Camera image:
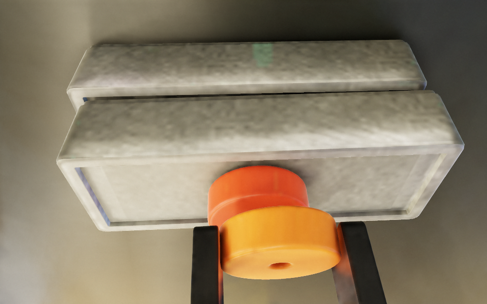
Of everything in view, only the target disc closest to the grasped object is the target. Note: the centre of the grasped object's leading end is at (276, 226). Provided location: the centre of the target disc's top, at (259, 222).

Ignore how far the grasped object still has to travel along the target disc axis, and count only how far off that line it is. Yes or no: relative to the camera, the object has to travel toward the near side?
No

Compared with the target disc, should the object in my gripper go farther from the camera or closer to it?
It should go farther from the camera.

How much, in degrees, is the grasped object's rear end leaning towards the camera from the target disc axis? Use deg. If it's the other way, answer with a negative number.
-8

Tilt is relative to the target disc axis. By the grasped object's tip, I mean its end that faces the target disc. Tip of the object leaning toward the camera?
Yes
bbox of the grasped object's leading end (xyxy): [219, 204, 334, 244]
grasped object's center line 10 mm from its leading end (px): (279, 260)
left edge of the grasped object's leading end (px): (219, 230)
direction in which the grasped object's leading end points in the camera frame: [-0.05, -0.86, 0.50]
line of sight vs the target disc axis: 62°

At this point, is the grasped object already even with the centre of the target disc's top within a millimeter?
no
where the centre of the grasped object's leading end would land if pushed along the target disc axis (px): (274, 203)
